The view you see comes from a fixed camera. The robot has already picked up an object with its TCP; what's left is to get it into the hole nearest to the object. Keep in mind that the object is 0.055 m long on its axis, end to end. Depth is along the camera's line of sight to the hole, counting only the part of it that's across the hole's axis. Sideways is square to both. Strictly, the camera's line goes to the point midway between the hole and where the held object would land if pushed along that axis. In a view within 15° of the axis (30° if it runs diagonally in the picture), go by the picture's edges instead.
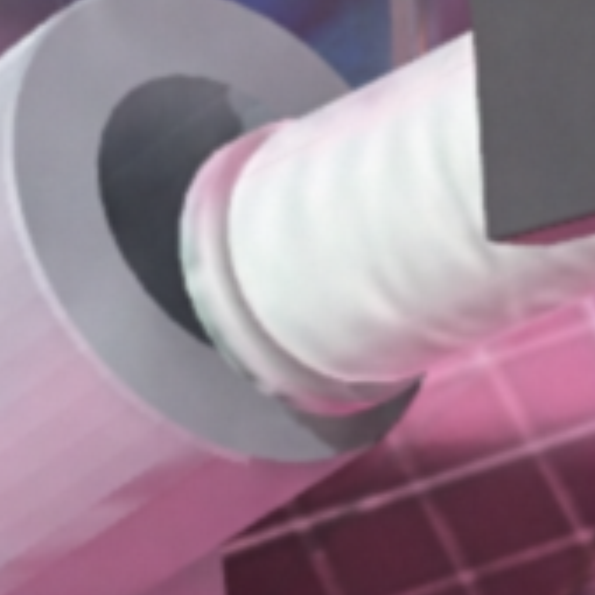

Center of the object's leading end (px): (296, 277)
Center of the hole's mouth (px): (231, 219)
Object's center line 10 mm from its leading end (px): (385, 230)
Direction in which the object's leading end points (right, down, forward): [-0.65, 0.33, 0.69]
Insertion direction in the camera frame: [-0.66, 0.43, 0.62]
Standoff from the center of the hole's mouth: 3.2 mm
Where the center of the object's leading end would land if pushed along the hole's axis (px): (267, 297)
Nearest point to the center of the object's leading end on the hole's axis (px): (260, 199)
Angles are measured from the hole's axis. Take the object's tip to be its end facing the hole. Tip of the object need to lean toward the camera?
Yes
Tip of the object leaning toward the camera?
No
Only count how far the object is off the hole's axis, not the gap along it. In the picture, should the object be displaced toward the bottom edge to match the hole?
No
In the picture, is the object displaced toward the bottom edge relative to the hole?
Yes
